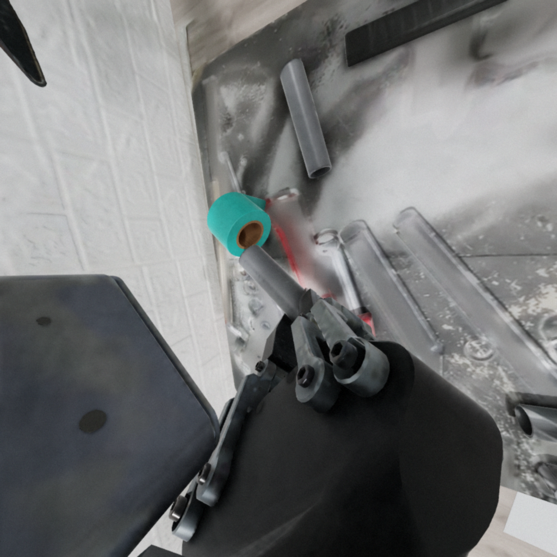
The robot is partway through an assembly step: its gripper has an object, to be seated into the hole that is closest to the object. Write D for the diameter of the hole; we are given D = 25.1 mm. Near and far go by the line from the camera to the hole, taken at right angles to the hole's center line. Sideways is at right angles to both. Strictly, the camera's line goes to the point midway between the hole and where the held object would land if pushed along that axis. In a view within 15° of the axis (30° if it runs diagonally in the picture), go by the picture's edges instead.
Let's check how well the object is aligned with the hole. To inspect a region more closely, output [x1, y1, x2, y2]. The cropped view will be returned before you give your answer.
[200, 180, 330, 310]
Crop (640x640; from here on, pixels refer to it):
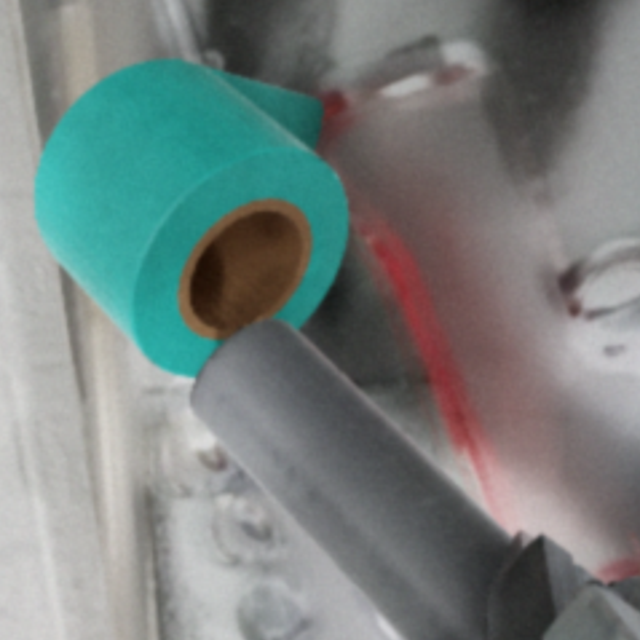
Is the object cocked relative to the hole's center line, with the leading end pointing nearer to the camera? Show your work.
If it were straight, the object would be seen about 54° from end-on
It's seen about 58° from end-on
Its back end leans 58 - 54 = 4° further from the camera, so its leading end points nearer to the camera
Final answer: yes
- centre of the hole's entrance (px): [247, 272]
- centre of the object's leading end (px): [245, 373]
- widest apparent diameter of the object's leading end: 133 px
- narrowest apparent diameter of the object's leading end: 72 px
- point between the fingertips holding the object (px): [487, 597]
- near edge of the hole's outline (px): [214, 236]
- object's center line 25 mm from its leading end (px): [333, 462]
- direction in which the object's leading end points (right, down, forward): [-0.66, -0.66, 0.37]
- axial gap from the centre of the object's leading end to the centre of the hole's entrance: 13.2 mm
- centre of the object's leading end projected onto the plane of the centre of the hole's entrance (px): [205, 332]
